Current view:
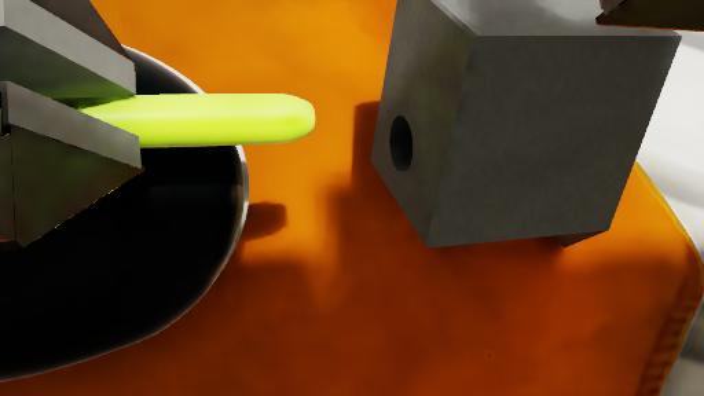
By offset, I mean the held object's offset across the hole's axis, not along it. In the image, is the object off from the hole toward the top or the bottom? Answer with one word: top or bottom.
top
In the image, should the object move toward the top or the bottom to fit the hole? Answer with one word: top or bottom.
bottom
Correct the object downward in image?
Yes
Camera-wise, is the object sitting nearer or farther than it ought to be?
nearer
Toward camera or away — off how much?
3 mm toward the camera.
